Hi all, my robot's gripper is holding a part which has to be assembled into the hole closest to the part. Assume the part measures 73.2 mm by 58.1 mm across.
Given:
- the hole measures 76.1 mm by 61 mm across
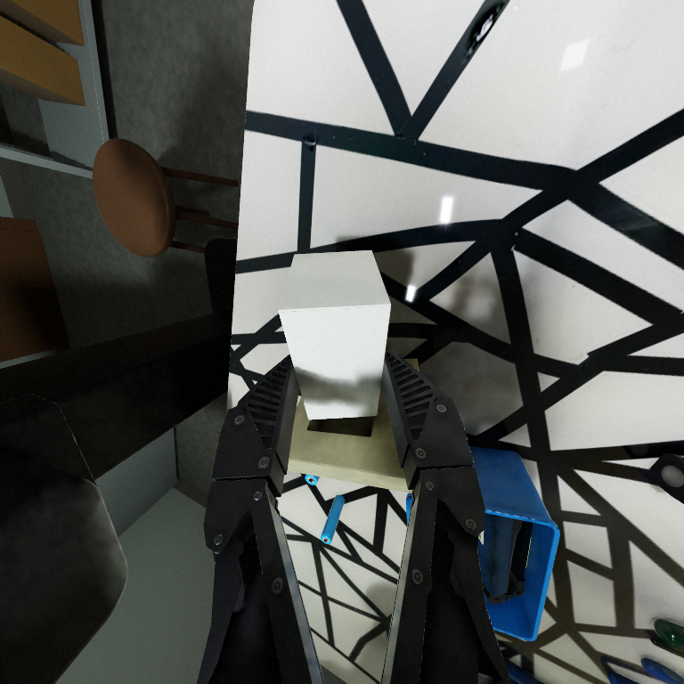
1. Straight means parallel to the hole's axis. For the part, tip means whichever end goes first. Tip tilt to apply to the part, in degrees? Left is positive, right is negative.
-10°
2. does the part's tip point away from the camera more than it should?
yes
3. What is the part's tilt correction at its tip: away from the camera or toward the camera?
The tip needs 9° toward the camera.
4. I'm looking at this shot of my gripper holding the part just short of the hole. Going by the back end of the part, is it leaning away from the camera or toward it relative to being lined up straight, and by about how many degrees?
Toward the camera, 9°
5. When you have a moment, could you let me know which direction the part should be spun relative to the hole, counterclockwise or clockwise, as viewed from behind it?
Clockwise
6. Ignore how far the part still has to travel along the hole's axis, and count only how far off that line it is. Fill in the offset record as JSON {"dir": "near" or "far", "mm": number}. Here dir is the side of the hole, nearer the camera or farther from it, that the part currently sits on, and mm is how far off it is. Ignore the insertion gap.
{"dir": "far", "mm": 2.5}
